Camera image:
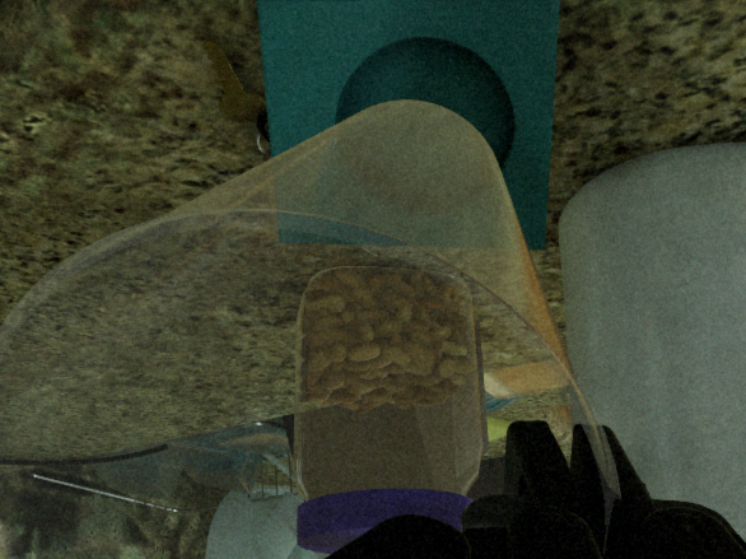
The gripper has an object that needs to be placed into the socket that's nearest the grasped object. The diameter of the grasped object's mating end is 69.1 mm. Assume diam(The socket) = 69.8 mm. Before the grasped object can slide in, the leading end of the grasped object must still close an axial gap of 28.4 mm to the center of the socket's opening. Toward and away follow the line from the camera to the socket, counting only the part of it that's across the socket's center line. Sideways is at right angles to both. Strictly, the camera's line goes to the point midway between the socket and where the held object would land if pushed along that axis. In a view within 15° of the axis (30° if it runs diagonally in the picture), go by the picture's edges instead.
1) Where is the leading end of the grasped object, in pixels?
[410, 188]
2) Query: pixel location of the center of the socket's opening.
[423, 130]
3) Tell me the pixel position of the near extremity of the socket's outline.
[458, 43]
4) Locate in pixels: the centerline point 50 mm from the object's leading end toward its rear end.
[391, 239]
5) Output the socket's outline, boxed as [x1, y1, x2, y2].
[335, 36, 514, 215]
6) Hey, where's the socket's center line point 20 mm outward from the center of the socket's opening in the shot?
[417, 145]
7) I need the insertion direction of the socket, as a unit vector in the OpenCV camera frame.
[0.15, -0.46, 0.88]
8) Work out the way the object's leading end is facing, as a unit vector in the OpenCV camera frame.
[0.15, -0.45, 0.88]
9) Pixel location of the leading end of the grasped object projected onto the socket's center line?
[414, 151]
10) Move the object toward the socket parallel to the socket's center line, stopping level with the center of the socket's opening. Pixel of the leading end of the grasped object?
[419, 165]
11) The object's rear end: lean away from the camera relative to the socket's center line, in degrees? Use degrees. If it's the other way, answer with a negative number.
-0.6
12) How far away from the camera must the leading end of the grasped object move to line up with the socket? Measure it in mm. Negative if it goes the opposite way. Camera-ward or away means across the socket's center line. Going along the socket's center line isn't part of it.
-13.6
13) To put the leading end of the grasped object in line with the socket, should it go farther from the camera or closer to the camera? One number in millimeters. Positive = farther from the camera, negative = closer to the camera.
-13.6
